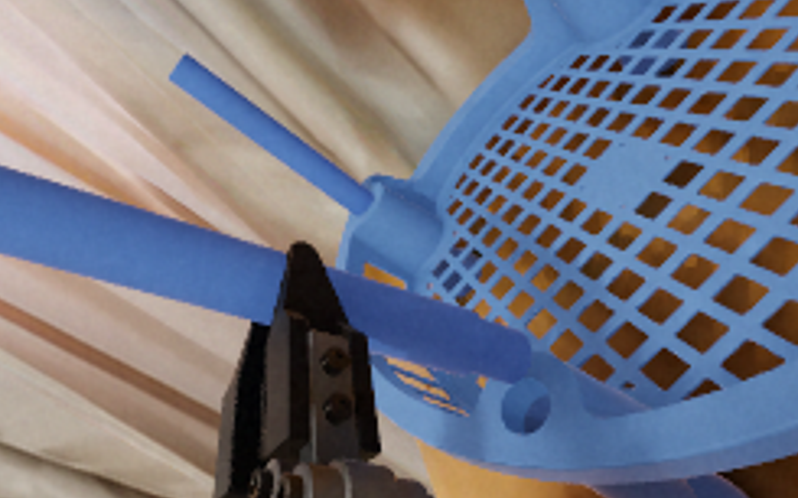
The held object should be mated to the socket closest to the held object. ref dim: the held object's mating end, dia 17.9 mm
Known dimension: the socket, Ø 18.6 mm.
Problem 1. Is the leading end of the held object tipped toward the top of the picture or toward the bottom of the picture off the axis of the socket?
Up

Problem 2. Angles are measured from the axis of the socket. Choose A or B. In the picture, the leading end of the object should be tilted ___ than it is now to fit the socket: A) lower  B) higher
A

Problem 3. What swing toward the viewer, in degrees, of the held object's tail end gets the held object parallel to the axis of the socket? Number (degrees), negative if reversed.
0

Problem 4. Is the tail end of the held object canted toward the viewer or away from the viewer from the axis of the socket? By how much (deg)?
0 deg

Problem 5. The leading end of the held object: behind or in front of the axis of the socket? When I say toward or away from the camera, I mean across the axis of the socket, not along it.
Behind

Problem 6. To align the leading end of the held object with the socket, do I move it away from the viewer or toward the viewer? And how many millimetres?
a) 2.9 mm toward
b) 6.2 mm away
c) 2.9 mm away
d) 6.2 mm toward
a

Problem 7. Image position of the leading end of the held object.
(513, 356)

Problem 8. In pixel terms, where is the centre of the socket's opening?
(524, 405)

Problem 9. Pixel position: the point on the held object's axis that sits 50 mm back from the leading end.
(383, 319)

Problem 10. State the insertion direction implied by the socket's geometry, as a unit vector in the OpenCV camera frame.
[0.79, 0.56, 0.26]

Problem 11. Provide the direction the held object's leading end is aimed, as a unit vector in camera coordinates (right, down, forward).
[0.91, 0.32, 0.26]

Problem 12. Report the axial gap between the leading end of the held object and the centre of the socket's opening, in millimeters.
11.9 mm

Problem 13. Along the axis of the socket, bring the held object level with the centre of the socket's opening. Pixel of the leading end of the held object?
(536, 372)
